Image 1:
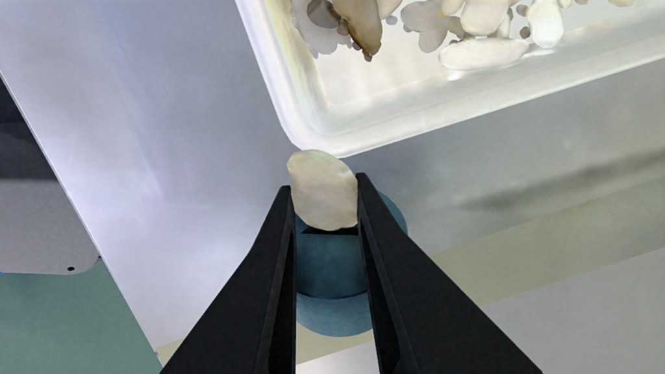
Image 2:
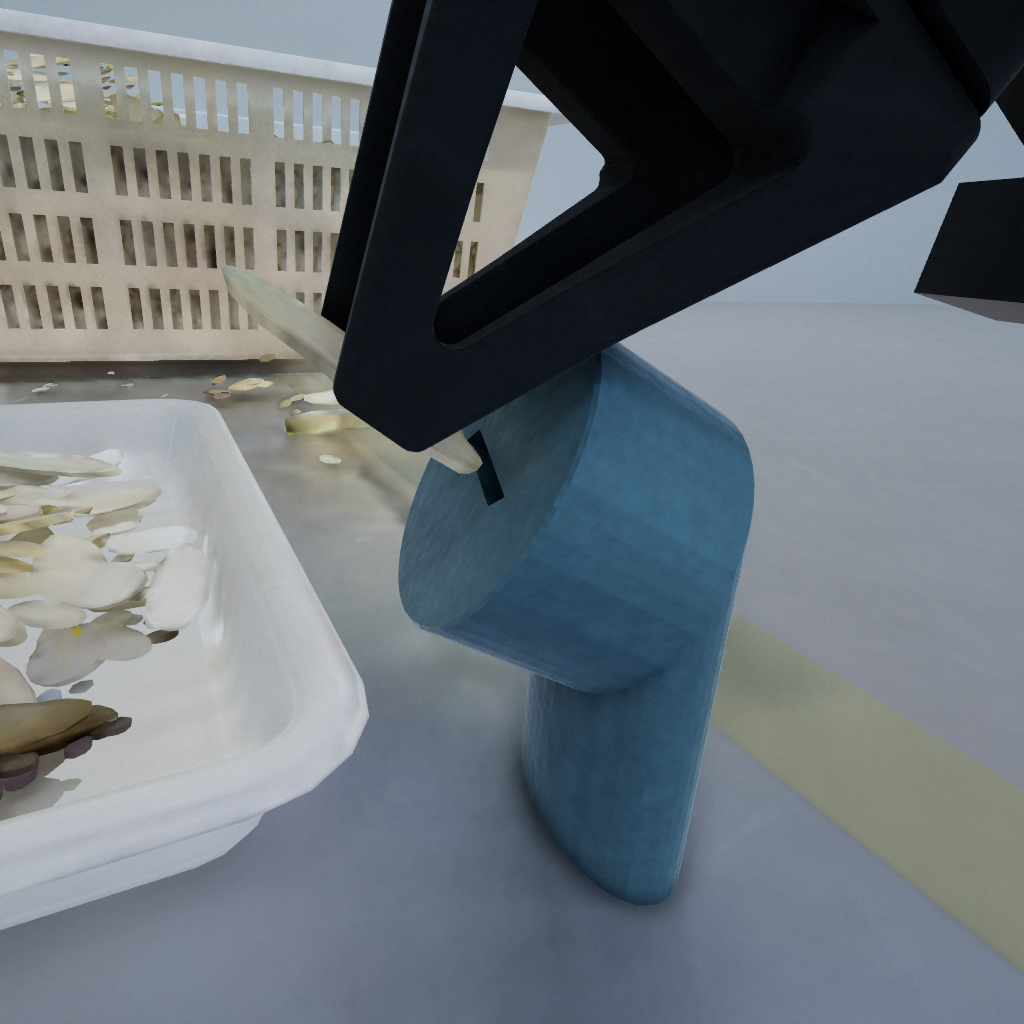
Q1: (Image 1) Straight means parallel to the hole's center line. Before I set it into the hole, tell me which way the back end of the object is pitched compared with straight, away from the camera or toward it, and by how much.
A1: Toward the camera by 9°
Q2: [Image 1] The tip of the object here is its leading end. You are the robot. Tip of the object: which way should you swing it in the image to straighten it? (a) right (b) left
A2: b
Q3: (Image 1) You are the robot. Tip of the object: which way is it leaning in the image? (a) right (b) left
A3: a
